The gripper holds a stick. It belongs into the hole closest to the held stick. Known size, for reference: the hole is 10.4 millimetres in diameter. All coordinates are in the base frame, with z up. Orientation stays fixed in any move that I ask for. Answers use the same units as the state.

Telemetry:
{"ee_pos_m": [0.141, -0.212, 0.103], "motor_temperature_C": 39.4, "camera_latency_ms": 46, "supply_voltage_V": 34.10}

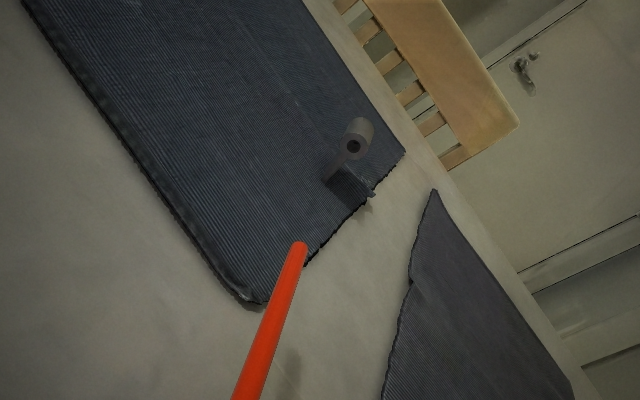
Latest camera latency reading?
46 ms
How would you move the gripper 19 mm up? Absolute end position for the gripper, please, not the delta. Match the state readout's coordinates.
[0.141, -0.212, 0.122]
